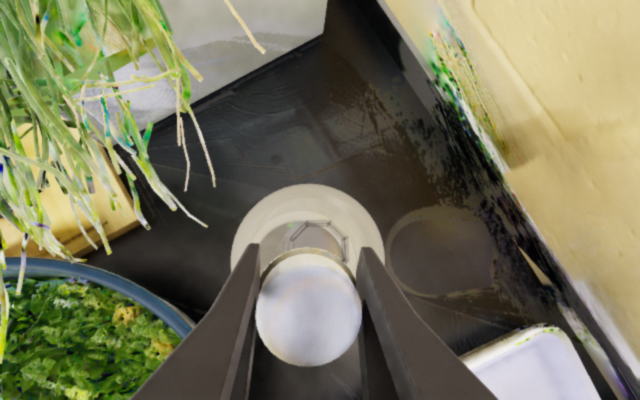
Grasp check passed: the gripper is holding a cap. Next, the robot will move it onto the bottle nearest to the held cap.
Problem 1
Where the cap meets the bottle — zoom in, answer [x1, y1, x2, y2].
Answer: [190, 150, 440, 400]
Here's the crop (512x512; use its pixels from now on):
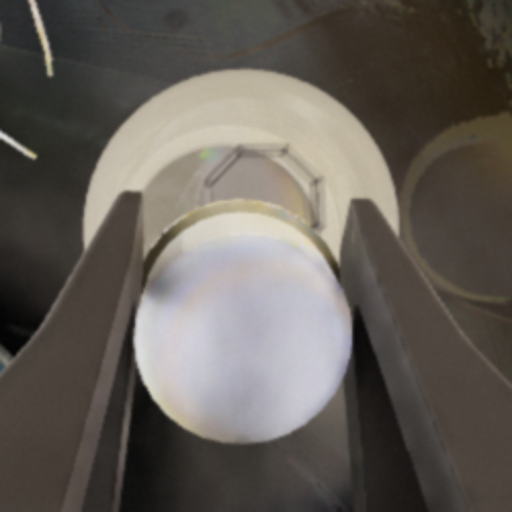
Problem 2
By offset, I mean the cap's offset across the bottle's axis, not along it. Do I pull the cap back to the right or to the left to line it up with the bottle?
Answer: right
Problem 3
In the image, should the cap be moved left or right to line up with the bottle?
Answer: Right
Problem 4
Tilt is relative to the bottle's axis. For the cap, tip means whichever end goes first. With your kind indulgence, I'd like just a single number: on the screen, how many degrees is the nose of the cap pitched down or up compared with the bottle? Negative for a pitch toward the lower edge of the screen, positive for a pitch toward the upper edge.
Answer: +12°
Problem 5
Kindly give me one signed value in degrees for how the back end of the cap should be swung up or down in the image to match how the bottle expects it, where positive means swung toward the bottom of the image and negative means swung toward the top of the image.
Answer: -12°
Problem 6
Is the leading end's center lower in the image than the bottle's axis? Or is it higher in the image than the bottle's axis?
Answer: lower
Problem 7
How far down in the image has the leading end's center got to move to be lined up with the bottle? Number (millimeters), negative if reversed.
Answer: -18.1
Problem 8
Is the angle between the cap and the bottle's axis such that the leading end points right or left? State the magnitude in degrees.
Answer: right, 1°
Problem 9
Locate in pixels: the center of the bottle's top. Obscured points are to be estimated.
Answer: (265, 202)
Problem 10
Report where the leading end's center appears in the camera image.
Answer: (240, 304)
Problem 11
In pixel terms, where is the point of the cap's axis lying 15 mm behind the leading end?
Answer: (243, 333)
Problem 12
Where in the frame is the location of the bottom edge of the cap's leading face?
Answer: (238, 409)
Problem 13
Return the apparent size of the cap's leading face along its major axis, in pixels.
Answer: 213 px
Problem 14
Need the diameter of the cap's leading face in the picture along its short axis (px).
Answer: 207 px
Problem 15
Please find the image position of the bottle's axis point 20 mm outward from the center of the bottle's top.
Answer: (273, 195)
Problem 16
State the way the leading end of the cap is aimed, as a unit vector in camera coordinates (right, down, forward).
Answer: [-0.06, -0.04, 1.00]
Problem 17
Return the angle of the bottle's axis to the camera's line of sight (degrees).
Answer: 6°
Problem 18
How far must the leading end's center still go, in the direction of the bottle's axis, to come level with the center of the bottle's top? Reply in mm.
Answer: Hard to tell from nearly end-on: probably 28 to 47 mm. A look from the side would help.
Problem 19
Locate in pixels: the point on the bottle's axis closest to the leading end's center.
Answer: (281, 188)
